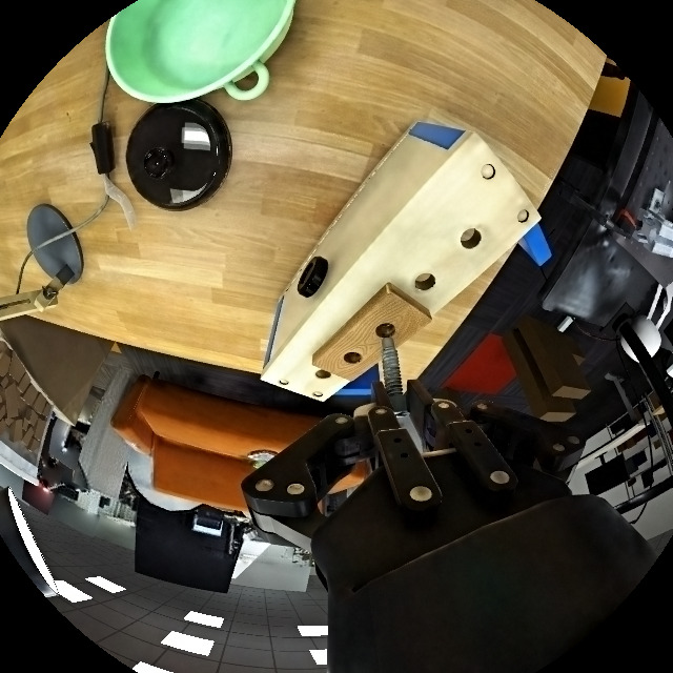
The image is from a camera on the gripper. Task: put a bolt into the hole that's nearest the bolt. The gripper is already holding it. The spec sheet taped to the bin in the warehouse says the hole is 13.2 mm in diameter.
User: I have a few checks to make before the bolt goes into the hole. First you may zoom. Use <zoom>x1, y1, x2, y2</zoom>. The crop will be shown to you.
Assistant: <zoom>340, 280, 450, 390</zoom>
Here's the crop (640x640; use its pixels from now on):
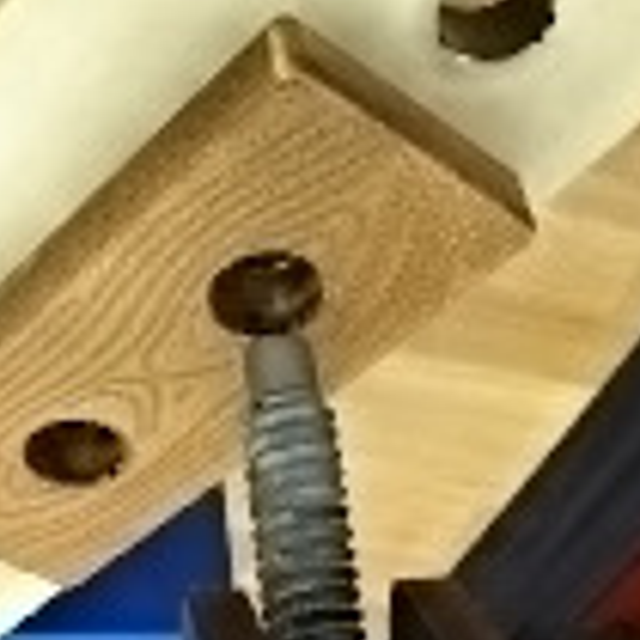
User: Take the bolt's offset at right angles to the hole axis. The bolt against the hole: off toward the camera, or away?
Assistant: away
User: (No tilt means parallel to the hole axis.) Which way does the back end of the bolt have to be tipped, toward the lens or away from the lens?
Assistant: Toward the lens
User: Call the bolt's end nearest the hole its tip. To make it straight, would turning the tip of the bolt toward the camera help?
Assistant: No
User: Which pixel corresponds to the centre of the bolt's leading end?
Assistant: (277, 348)
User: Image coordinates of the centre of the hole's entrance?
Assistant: (266, 294)
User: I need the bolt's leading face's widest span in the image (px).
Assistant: 71 px
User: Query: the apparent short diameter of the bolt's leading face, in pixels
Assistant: 34 px
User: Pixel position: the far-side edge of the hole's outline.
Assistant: (272, 332)
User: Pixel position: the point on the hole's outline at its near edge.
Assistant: (260, 254)
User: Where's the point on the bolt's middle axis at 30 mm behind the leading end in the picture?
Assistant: (309, 587)
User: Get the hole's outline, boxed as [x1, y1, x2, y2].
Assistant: [210, 254, 322, 333]
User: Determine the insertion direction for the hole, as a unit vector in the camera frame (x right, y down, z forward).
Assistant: [0.01, -0.73, 0.68]
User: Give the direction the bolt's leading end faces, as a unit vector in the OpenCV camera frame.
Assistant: [-0.03, -0.87, 0.50]
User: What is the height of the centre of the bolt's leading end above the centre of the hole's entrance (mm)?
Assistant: 2.5 mm
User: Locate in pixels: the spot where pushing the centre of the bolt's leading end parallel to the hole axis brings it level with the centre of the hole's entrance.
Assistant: (274, 332)
